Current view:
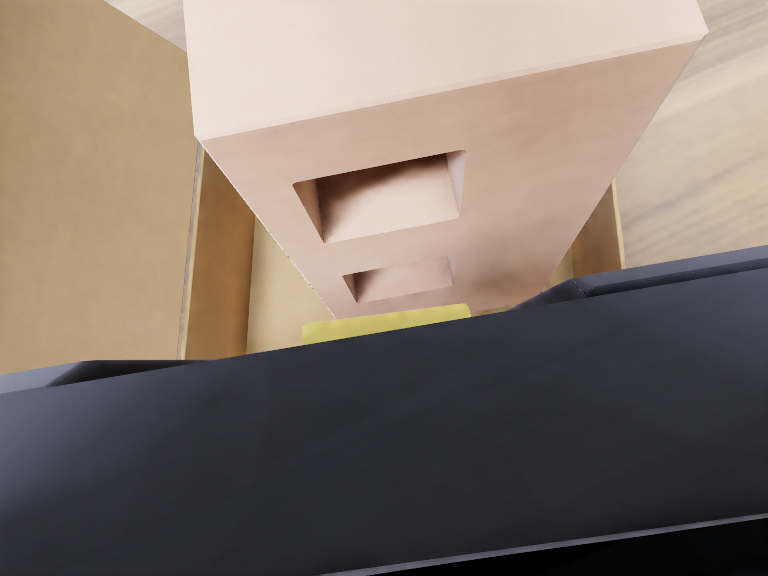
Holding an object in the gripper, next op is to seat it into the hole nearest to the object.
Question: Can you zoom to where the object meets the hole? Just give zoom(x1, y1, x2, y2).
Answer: zoom(110, 20, 530, 440)
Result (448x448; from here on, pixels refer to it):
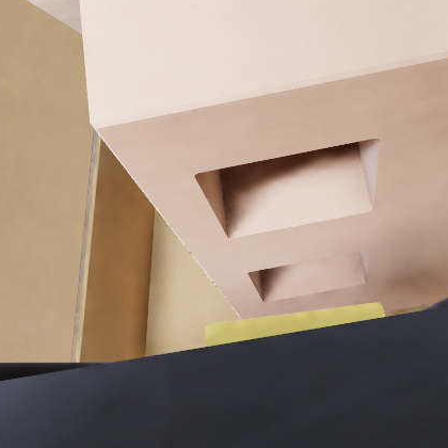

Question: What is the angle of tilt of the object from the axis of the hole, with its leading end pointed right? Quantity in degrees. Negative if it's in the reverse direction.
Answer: 1

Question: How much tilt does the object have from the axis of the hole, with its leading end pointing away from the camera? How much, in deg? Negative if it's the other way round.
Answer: 5

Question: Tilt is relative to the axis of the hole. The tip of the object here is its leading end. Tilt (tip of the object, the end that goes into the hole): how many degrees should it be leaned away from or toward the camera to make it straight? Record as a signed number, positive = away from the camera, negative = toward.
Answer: -5°

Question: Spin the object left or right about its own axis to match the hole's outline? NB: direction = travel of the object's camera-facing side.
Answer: left

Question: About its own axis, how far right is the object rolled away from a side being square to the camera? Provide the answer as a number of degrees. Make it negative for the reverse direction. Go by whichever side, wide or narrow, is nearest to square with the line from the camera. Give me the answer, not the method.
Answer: 3

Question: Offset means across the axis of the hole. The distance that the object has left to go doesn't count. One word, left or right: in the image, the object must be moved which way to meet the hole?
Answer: right

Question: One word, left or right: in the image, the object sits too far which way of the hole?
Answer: left
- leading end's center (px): (292, 337)
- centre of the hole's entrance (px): (294, 194)
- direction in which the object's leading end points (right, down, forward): [-0.14, -0.92, 0.37]
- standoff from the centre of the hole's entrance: 28.2 mm
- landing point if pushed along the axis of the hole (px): (268, 199)
